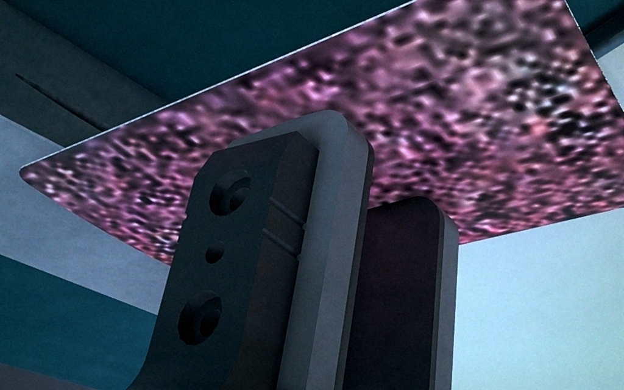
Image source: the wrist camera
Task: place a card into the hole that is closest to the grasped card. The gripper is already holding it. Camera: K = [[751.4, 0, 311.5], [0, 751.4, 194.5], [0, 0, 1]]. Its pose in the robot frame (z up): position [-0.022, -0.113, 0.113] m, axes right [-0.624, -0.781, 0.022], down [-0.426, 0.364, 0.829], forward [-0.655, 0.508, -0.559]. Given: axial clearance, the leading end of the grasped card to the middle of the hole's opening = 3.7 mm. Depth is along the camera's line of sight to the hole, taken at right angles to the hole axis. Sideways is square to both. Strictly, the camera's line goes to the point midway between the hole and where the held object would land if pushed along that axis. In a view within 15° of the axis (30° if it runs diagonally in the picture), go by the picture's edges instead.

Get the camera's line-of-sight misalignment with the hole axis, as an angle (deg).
48
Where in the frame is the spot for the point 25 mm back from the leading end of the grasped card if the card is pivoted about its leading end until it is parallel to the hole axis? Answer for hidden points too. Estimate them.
(231, 194)
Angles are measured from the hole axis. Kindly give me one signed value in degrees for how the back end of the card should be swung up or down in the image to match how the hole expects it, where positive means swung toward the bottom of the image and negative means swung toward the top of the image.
-9°
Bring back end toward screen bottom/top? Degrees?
Toward screen top, 9°
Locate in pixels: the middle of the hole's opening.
(140, 148)
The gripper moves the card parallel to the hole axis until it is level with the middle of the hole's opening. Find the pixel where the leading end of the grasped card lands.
(127, 252)
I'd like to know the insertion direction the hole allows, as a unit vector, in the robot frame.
[-0.05, 1.00, 0.00]
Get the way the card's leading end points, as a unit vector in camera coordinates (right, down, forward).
[-0.82, 0.24, 0.52]
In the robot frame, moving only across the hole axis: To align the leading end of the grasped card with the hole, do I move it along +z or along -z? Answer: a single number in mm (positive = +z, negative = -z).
-24.8
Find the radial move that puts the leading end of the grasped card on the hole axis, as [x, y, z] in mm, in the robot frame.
[0.1, 0.0, -24.8]
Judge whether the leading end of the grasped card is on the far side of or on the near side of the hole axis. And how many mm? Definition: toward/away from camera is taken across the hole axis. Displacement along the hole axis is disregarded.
18.9 mm to the near side
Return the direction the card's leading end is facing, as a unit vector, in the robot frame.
[0.06, 0.99, -0.11]
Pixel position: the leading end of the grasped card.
(139, 245)
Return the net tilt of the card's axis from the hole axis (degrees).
9
